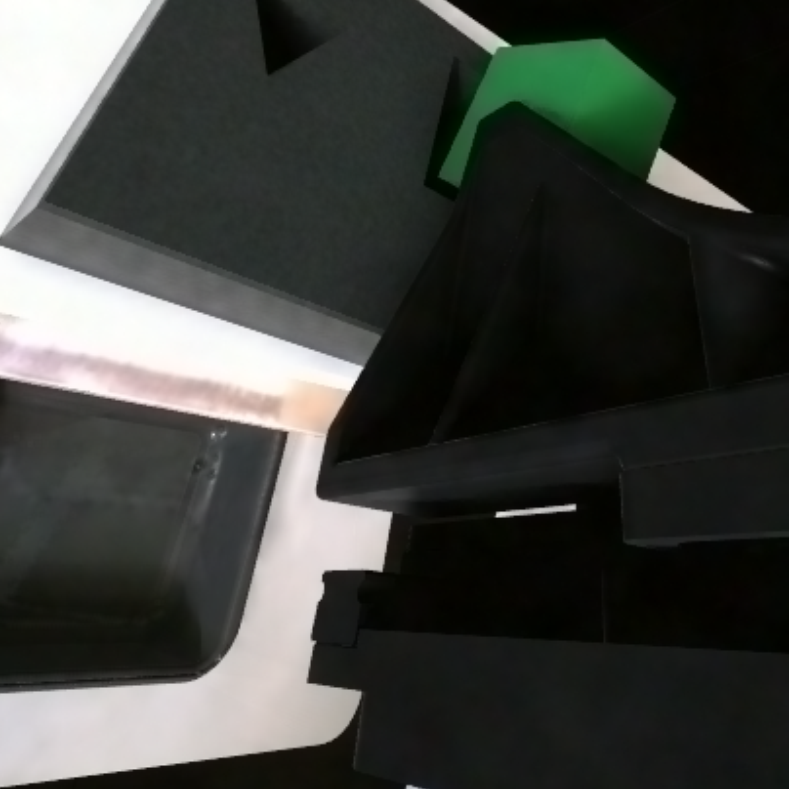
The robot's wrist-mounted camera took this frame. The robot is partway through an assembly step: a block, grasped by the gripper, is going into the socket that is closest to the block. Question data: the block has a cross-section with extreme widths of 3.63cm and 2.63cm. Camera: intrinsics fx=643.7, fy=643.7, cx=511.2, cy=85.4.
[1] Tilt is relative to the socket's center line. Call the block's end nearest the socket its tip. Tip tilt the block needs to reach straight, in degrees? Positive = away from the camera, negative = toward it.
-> -17°
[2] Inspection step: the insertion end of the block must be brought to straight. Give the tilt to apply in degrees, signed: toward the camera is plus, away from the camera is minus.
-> 17°
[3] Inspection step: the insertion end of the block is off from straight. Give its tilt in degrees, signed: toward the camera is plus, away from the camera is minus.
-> -17°
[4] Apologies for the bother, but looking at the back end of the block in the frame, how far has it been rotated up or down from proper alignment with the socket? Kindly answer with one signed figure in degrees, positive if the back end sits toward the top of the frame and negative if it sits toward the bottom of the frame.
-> -16°
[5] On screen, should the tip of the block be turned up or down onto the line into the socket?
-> down
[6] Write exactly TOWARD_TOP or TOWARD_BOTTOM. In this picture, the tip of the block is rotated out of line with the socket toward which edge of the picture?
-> TOWARD_TOP
